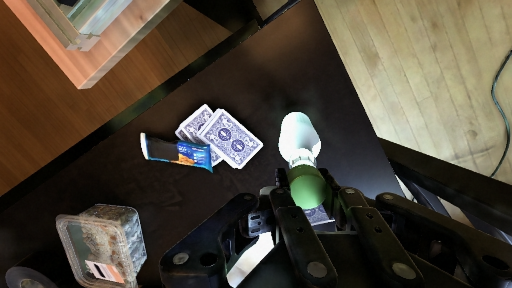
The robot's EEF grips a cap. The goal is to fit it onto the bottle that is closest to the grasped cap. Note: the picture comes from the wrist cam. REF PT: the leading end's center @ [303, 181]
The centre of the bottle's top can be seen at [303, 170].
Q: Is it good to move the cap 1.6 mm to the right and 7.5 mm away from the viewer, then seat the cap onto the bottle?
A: Not yet. Swing the cap's back end 7 degrees to the left, pivoting on its leading end. Then make that move, and push it straight on.
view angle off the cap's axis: 29 degrees
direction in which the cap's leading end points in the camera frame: [0.03, -0.29, 0.96]
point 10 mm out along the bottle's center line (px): [304, 176]
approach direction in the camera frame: [0.14, -0.33, 0.93]
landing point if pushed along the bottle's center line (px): [300, 163]
